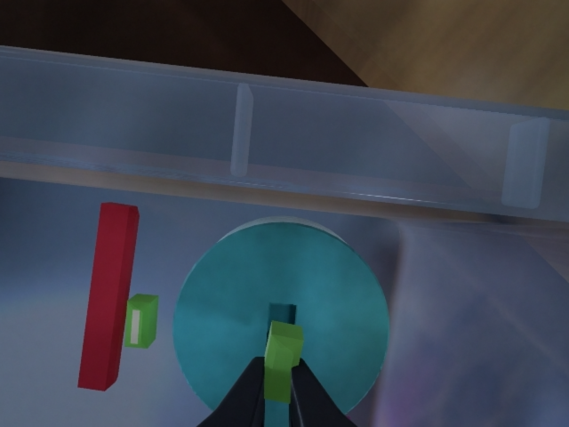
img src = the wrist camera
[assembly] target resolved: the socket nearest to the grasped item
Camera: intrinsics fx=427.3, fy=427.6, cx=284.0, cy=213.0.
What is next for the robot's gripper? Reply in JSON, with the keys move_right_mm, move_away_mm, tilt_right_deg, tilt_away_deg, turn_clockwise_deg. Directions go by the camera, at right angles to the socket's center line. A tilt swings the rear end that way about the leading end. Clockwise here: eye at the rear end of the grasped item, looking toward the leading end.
{"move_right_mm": 0.1, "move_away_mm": 0.3, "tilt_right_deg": 0, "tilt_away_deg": -2, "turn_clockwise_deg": -7}
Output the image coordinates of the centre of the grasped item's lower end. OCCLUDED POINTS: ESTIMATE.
[280, 352]
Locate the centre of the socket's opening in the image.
[281, 330]
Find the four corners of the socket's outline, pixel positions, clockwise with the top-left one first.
[269, 302], [297, 305], [293, 358], [264, 356]
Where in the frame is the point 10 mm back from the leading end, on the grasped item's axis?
[280, 369]
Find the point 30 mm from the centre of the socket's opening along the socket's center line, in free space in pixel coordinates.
[280, 374]
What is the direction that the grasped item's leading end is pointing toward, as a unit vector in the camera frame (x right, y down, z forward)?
[-0.01, -0.09, 1.00]
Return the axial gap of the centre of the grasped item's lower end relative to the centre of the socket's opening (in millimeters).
17.8 mm
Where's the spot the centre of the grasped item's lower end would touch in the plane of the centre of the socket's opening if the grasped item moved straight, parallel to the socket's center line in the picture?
[280, 329]
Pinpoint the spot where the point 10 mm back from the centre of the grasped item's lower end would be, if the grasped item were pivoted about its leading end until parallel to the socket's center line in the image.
[280, 368]
